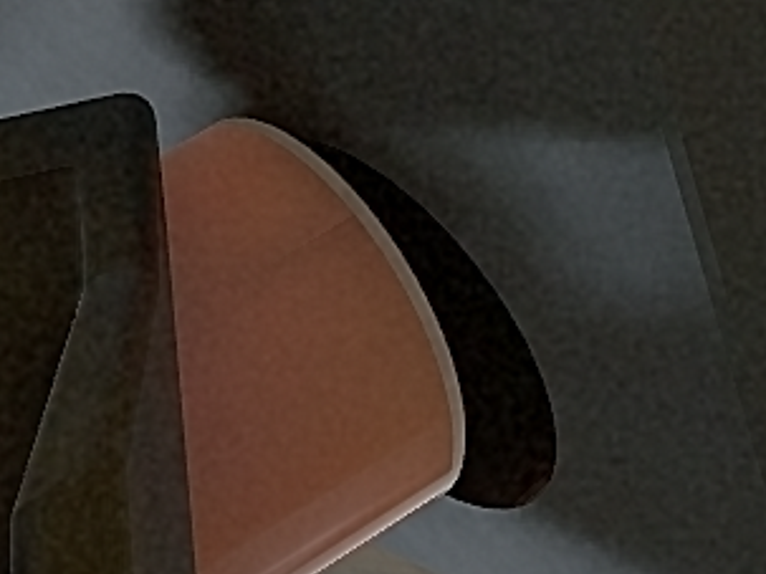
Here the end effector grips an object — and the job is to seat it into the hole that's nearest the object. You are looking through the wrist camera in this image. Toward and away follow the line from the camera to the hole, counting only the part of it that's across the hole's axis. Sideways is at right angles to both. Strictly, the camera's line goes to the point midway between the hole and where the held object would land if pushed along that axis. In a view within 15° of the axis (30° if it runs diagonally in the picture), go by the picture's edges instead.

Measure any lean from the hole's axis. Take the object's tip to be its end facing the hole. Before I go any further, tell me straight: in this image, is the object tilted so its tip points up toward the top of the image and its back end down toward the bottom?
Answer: No
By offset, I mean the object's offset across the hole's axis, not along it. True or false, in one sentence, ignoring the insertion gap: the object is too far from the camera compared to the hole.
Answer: True, it is too far from the camera.
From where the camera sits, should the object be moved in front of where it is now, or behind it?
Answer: in front
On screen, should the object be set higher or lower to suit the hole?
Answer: lower
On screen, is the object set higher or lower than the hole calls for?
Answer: higher
